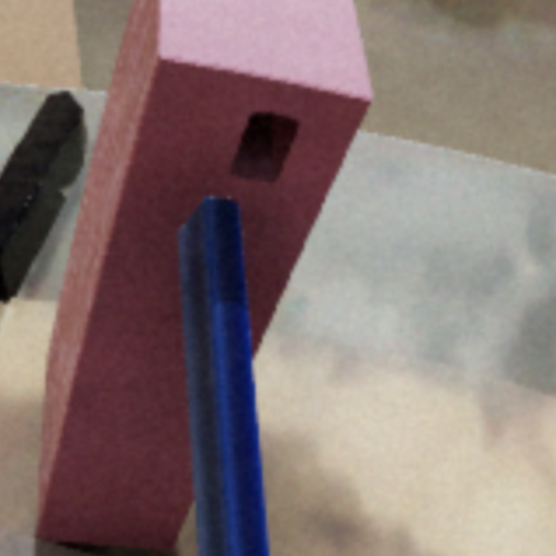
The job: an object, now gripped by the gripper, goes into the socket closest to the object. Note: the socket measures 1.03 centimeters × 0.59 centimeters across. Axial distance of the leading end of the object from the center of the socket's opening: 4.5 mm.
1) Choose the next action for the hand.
Tilt the object's rear end 14° toward the viewer, pivoting on its leading end. Twist it 9° anticlockwise, as seen from its rear end. Move the object 6.9 mm to the right and 6.6 mm toward the viewer. Then slide it straight in.
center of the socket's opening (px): (264, 147)
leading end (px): (208, 217)
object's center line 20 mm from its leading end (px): (219, 364)
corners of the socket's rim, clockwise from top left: (252, 109), (302, 119), (275, 183), (227, 175)
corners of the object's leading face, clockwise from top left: (205, 193), (242, 200), (210, 239), (175, 233)
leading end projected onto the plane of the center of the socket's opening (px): (207, 192)
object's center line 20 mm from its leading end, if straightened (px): (212, 339)
